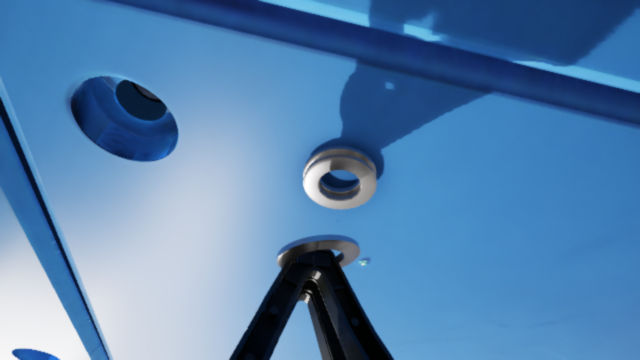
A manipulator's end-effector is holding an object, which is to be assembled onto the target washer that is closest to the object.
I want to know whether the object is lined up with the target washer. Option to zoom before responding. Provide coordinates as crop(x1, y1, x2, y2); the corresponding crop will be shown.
crop(240, 130, 460, 350)
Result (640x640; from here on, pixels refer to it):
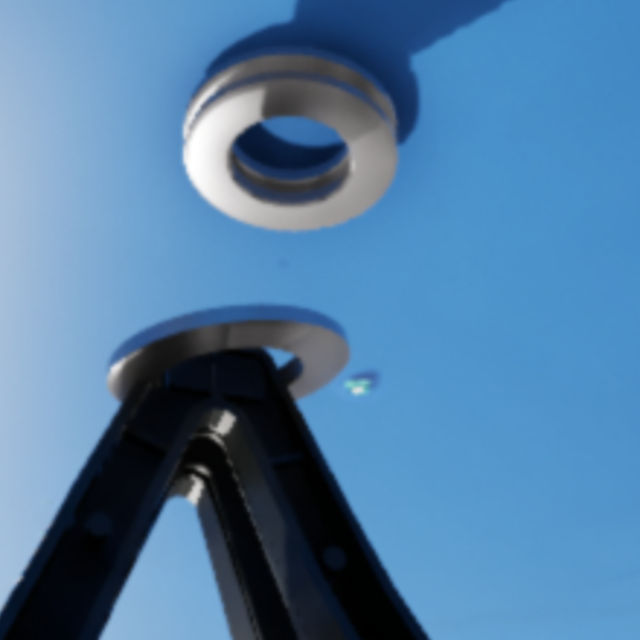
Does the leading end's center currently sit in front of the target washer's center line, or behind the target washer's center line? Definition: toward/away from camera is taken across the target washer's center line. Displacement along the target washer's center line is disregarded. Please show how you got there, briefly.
Leading end at [227, 356], target washer at [290, 163]
Gap along the axis ≈ 30.7 mm
Pushed straight on, it lands at [242, 178]
Its miss has a component of 17.3 px away from the viewer
Scale that way ≈ 4.96 px/mm
Offset = 17.3 / 4.96 = 3.5 mm
Answer: Behind
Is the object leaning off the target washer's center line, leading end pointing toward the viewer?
Yes
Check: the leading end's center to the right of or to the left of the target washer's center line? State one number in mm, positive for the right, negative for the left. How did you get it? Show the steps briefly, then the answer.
Leading end at [227, 356], target washer at [290, 163]
Gap along the axis ≈ 30.7 mm
Pushed straight on, it lands at [242, 178]
Its miss has a component of 47.2 px to the left
Scale that way ≈ 7.07 px/mm
Offset = 47.2 / 7.07 = 6.7 mm
Answer: -6.7
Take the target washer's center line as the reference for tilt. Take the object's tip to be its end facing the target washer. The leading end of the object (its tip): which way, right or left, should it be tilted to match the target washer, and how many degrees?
Right, 11°
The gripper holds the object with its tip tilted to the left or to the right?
The tip is tilted to the left.
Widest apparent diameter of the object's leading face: 243 px
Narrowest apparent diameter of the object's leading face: 93 px
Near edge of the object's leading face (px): [234, 304]
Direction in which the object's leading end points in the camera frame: [-0.13, -0.84, 0.53]
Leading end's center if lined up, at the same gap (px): [283, 342]
